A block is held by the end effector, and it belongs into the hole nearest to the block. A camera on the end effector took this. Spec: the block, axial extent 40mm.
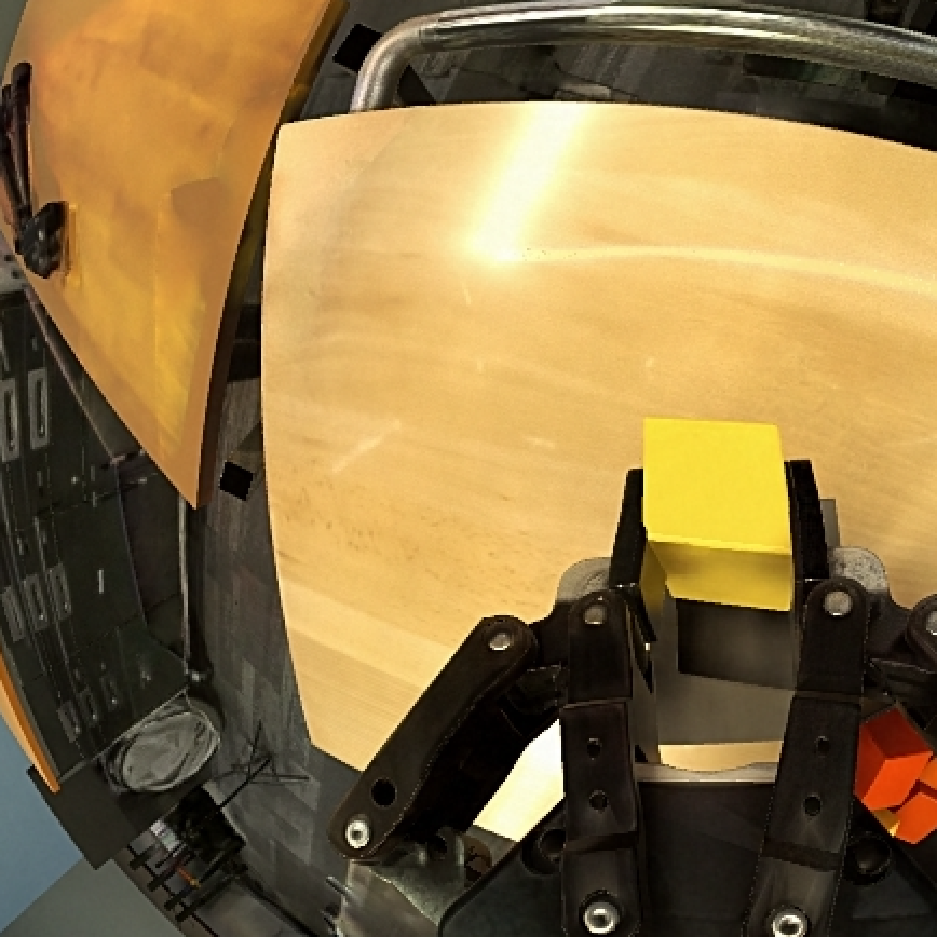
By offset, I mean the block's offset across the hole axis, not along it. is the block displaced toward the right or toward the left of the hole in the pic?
toward the left
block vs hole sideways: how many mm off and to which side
2.4 mm, left
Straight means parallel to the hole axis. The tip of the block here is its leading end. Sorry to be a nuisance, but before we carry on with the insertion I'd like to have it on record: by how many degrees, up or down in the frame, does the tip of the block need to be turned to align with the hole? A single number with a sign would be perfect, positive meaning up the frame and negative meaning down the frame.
+5.6°
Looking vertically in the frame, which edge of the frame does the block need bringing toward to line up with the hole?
The bottom edge
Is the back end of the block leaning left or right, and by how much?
Left, 7.1°
